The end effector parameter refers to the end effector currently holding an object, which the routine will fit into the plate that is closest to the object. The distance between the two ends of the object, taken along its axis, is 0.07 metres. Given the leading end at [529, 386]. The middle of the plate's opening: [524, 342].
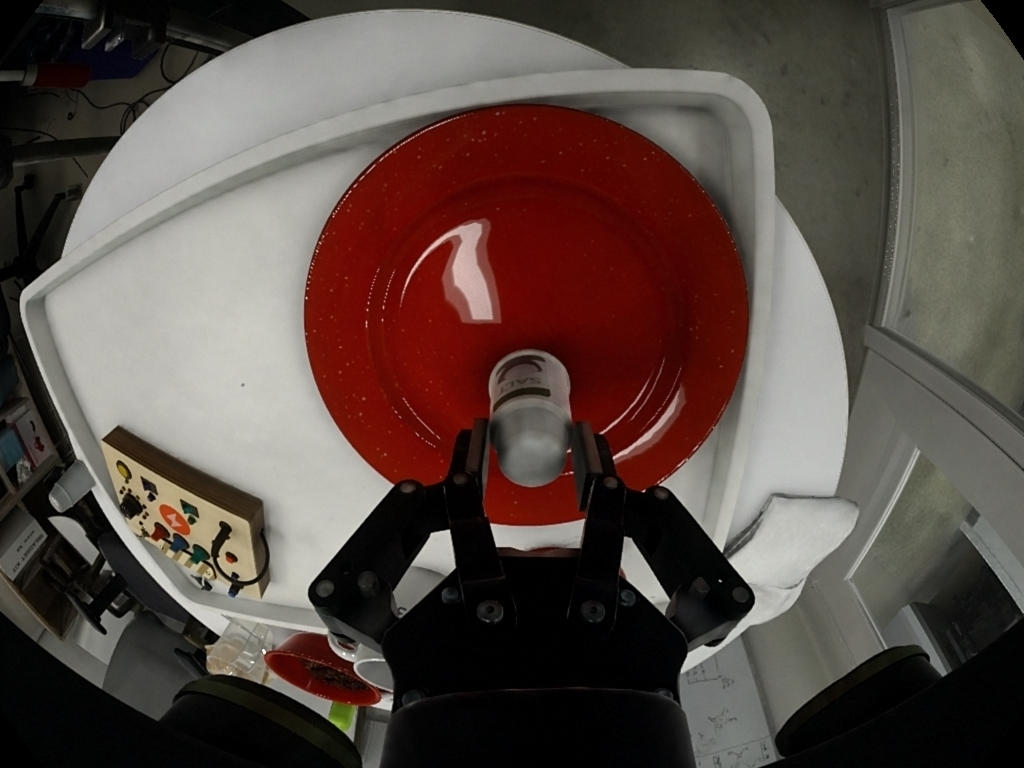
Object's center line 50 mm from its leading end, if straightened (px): [530, 437]
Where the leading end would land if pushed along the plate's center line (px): [529, 381]
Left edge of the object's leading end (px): [488, 387]
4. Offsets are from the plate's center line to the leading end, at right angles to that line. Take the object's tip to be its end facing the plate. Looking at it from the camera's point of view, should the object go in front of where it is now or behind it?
front
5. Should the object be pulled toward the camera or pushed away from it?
pulled
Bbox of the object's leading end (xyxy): [489, 348, 569, 421]
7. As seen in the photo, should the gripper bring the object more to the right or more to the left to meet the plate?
It should bring it more to the left.
